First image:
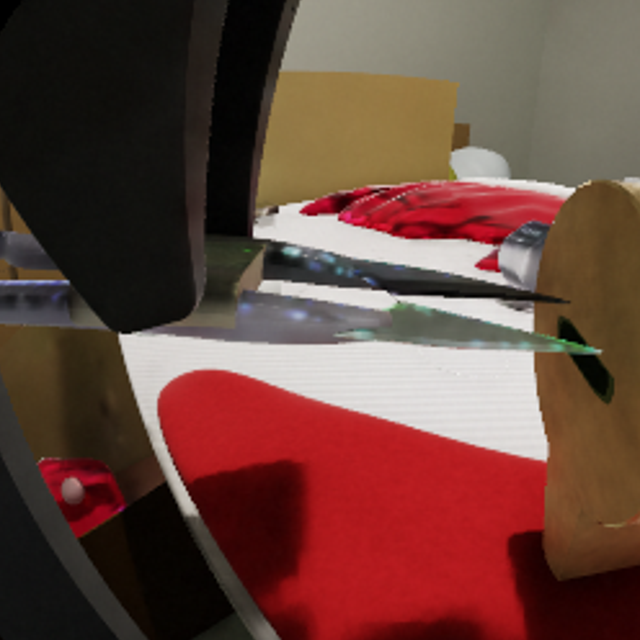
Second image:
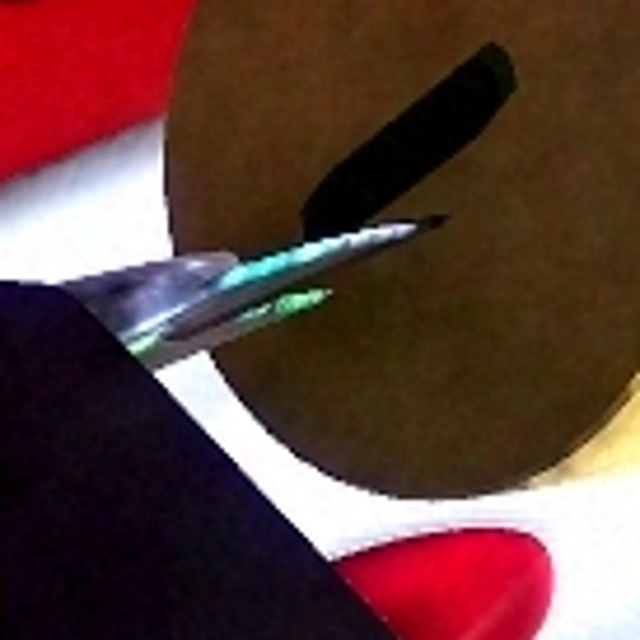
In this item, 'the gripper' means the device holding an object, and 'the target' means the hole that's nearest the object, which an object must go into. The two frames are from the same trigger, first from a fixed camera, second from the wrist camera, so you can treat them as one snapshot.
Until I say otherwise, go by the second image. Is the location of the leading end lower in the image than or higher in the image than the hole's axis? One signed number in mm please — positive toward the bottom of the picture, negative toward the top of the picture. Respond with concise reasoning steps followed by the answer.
Leading end at (399, 250), hole at (403, 152)
Gap along the axis ≈ 0.9 mm
Pushed straight in, it lands at (406, 250)
Its miss has a component of 97.7 px toward the bottom of the picture
Scale that way ≈ 12.23 px/mm
Offset = 97.7 / 12.23 = 8.0 mm
So: 8.0
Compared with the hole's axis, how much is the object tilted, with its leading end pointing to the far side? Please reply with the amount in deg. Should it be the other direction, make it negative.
5
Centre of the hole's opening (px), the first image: (581, 354)
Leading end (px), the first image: (592, 327)
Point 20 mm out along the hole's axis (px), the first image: (459, 362)
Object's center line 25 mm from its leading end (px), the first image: (426, 302)
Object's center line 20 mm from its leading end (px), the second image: (249, 302)
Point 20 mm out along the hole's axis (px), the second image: (237, 141)
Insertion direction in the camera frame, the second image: [0.69, 0.03, 0.72]
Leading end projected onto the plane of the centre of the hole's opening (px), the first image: (597, 326)
